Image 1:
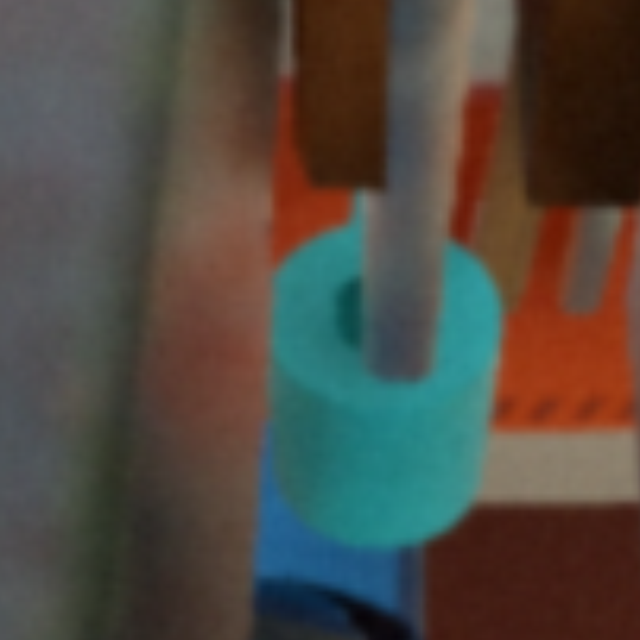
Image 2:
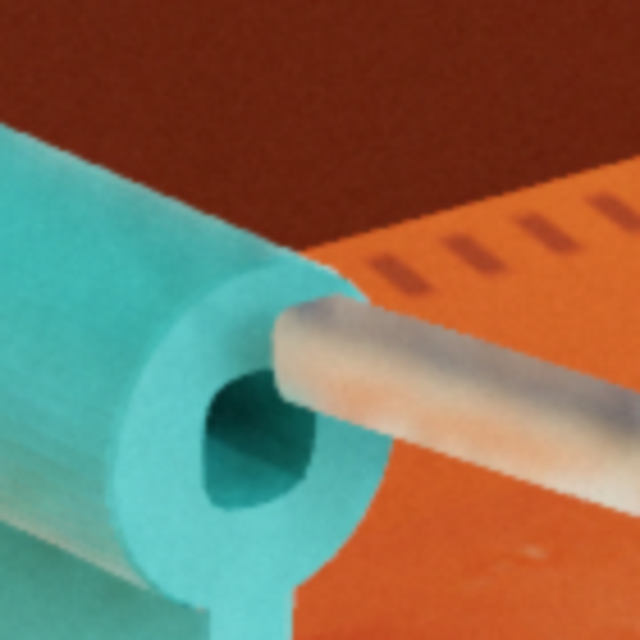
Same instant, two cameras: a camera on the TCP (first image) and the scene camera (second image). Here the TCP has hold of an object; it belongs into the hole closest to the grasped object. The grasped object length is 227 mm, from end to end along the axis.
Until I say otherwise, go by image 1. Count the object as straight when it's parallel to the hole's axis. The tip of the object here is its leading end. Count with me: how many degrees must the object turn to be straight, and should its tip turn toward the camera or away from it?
4.8 degrees, toward the camera.
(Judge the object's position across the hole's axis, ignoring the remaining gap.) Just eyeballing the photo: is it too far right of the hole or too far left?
It's too far right.
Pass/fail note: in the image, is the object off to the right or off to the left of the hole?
Off to the right
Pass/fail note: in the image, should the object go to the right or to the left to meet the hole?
To the left
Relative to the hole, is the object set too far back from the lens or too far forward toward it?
Too far forward toward the lens, 6.9 mm.
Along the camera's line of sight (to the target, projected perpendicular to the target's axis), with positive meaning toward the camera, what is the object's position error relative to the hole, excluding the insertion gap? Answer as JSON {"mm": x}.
{"mm": 6.9}
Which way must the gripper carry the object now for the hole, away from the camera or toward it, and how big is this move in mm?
Away from the camera, 6.9 mm.
